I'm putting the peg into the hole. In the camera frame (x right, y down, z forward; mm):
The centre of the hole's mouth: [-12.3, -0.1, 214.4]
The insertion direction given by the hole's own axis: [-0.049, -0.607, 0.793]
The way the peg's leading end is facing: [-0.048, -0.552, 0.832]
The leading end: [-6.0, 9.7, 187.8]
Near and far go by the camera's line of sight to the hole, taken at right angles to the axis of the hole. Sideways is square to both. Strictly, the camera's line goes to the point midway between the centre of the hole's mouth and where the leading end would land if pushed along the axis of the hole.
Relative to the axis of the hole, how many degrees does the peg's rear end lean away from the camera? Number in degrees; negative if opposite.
-4
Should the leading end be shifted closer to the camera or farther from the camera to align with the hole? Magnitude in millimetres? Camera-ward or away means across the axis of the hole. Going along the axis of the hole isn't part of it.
Farther, 8 mm
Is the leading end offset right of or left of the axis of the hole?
Right
